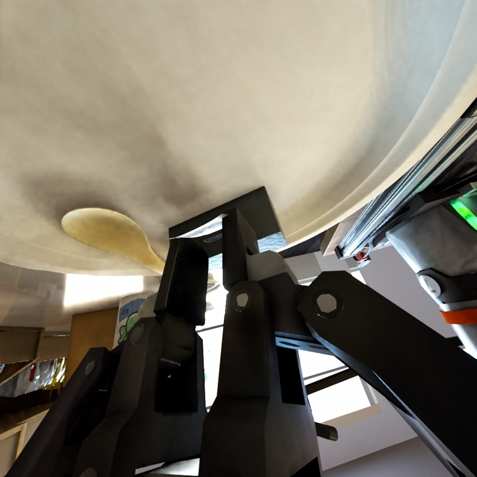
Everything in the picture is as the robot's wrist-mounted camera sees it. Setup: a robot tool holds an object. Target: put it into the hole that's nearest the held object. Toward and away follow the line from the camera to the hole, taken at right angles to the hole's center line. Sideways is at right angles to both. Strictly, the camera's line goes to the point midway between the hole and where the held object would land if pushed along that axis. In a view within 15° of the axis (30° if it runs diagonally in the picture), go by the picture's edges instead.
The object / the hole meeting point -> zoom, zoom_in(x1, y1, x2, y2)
zoom_in(170, 150, 270, 250)
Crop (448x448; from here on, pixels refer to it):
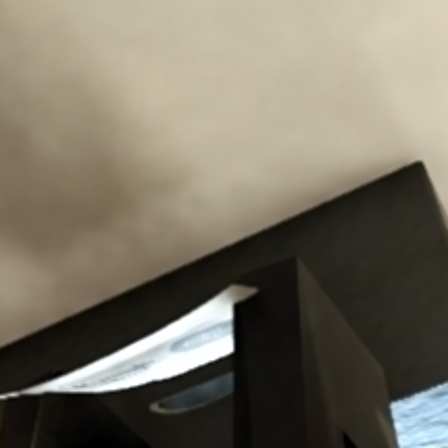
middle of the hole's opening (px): [241, 379]
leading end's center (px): [240, 344]
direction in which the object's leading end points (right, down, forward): [0.24, -0.08, 0.97]
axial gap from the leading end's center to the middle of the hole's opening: 8.1 mm
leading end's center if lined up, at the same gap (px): [214, 358]
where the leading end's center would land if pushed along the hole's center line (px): [266, 365]
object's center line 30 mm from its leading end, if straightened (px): [110, 234]
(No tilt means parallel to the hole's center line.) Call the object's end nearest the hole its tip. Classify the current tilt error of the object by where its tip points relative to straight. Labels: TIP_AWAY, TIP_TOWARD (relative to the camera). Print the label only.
TIP_AWAY
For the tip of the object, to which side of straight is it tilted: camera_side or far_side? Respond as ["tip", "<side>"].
["tip", "far_side"]
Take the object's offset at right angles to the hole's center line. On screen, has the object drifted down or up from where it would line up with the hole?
Up
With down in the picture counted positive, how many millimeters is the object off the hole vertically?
-3.7 mm
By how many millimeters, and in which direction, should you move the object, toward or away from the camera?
1.8 mm away from the camera
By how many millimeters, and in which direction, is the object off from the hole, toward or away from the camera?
1.8 mm toward the camera
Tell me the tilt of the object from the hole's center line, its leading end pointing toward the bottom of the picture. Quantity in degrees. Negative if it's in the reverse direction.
-13.3
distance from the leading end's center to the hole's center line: 4.1 mm
